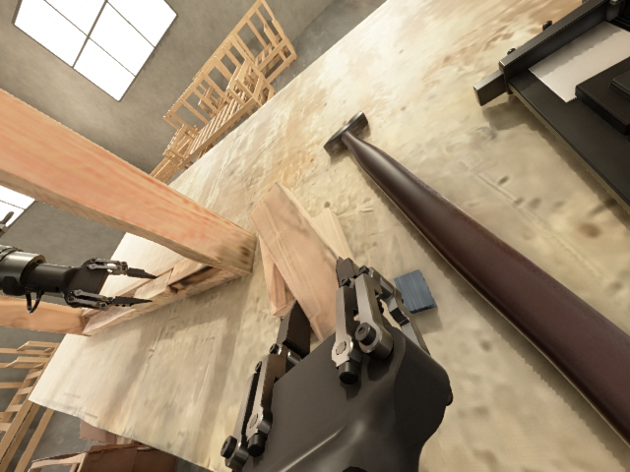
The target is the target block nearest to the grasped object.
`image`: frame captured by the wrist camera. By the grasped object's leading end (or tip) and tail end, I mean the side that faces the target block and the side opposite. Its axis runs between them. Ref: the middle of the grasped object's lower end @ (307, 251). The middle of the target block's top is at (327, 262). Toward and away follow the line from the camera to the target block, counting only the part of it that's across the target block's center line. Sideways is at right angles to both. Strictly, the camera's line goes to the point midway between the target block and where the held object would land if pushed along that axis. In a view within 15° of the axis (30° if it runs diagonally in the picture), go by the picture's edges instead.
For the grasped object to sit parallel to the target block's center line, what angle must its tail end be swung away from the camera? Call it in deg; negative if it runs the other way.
+12
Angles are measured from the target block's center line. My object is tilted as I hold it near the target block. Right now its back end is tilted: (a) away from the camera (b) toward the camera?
b
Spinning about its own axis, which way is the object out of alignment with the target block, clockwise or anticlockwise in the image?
It's out anticlockwise.
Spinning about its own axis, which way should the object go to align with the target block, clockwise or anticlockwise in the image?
It should go clockwise.
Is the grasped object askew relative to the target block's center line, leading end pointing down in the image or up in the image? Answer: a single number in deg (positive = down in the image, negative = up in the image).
-9
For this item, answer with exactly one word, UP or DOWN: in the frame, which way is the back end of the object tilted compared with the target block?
DOWN
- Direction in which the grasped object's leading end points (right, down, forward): [0.52, 0.24, 0.82]
